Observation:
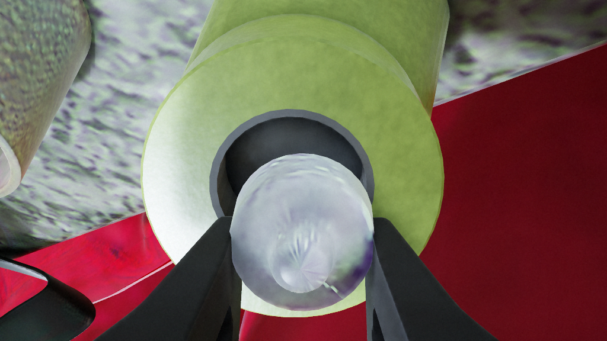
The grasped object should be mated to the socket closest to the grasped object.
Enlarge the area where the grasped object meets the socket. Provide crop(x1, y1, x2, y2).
crop(200, 50, 490, 340)
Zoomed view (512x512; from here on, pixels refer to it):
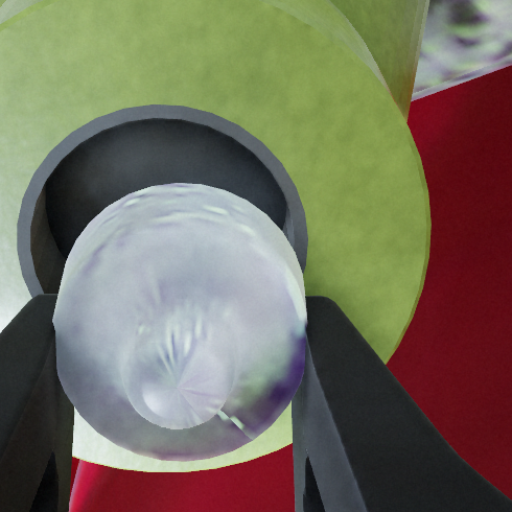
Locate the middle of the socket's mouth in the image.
(162, 244)
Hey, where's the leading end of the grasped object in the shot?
(182, 296)
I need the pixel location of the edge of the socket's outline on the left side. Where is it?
(30, 235)
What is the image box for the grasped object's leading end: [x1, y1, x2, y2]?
[62, 179, 303, 406]
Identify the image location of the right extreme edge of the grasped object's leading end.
(303, 304)
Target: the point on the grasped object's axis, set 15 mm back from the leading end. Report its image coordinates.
(178, 358)
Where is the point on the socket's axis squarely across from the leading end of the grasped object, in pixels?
(157, 294)
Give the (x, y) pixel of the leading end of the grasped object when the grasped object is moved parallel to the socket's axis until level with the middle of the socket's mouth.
(185, 246)
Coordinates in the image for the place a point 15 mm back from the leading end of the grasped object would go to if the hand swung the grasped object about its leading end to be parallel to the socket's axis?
(179, 371)
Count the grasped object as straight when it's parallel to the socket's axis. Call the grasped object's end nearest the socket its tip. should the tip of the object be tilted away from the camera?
no
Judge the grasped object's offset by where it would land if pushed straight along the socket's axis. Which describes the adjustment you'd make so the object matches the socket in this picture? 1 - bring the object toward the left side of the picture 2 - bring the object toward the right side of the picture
1
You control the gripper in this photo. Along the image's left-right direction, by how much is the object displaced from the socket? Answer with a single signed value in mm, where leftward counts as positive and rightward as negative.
-2 mm
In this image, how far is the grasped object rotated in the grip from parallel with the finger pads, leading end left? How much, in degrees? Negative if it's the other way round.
-0.4
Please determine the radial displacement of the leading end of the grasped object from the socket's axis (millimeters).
2
